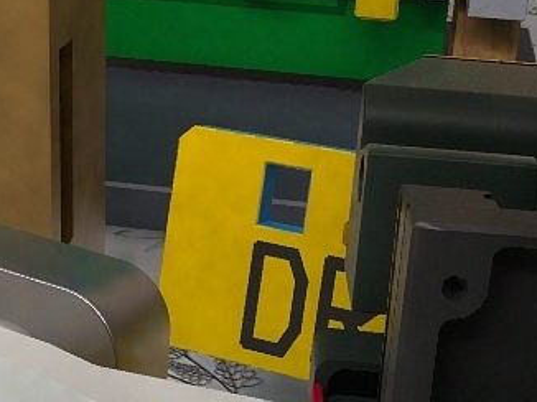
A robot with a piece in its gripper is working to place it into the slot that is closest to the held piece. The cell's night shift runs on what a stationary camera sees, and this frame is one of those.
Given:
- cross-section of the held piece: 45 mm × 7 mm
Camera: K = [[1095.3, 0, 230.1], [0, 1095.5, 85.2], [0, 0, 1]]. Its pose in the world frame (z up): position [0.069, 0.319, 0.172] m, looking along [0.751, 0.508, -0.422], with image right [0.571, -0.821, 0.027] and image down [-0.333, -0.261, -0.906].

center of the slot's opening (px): [66, 148]
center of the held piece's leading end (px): [172, 230]
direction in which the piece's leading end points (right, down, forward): [-0.92, -0.14, 0.36]

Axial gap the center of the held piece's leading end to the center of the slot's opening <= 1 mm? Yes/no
no
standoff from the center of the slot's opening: 24.1 mm
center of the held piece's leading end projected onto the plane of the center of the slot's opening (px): [61, 215]
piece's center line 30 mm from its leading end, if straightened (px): [316, 250]

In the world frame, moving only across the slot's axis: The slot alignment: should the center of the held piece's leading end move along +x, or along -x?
+x

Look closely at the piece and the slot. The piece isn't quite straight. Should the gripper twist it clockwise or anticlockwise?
anticlockwise

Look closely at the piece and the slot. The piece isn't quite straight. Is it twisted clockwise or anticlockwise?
clockwise

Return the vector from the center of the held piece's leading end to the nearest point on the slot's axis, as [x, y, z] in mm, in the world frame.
[4.2, 1.8, 13.6]

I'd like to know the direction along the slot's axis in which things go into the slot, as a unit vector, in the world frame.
[-0.39, 0.92, 0.00]

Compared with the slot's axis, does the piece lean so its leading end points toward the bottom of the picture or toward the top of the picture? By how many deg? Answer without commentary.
up, 4°

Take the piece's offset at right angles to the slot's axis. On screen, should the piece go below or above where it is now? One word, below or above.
above

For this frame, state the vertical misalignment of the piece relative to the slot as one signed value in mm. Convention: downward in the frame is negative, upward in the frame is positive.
-14.0 mm

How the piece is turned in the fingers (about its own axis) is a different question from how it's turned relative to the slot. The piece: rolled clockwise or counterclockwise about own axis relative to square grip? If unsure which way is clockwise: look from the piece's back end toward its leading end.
clockwise

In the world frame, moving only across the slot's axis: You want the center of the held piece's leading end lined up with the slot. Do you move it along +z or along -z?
+z

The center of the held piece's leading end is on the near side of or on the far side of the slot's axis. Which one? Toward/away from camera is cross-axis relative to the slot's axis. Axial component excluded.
far side

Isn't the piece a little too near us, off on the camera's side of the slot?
No

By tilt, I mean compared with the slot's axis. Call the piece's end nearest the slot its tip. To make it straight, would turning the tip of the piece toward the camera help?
Yes

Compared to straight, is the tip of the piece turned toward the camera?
No
